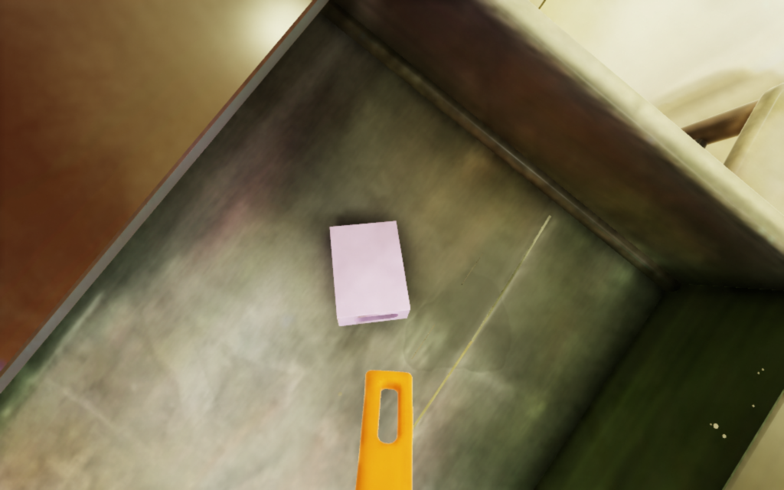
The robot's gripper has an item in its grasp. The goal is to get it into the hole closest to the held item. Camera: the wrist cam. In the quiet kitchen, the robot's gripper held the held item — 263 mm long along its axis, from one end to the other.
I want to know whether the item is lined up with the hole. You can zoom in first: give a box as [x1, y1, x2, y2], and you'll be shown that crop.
[230, 200, 520, 490]
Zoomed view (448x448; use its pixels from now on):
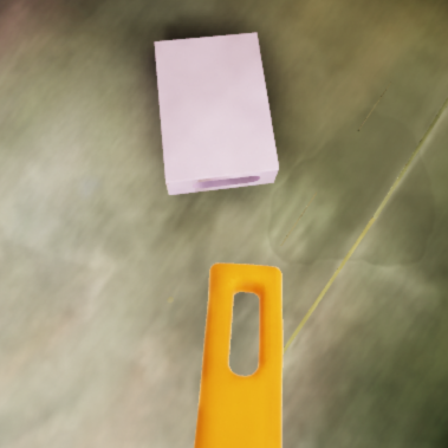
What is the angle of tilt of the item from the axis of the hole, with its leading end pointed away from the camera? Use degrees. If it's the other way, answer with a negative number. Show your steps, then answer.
If it were straight, the item would be seen about 83° from end-on
It's seen about 52° from end-on
Its back end leans 83 - 52 = 31° nearer to the camera, so its leading end points further from the camera
So: 31
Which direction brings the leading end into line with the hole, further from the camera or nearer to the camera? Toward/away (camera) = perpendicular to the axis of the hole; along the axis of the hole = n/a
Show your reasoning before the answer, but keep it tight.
Leading end at (246,266), hole at (226,182)
Gap along the axis ≈ 27.2 mm
Pushed straight in, it lands at (234,177)
Its miss has a component of 3.3 px nearer to the camera
Scale that way ≈ 0.84 px/mm
Offset = 3.3 / 0.84 = 3.9 mm
So: further
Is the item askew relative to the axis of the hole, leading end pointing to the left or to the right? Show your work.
Leading end at (246,266)
30 mm back along its center line: (242,364)
If it were straight, that would be at (260,379)
The difference has a component of 16.3 px to the left
At about 3.78 px/mm, that's 16.3 / 3.78 = 4.3 mm
Its back end leans asin(4.3 / 30) = 8° that way, so its leading end points to the right
So: right
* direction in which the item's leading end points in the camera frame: [0.03, -0.56, 0.83]
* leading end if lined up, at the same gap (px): (237,270)
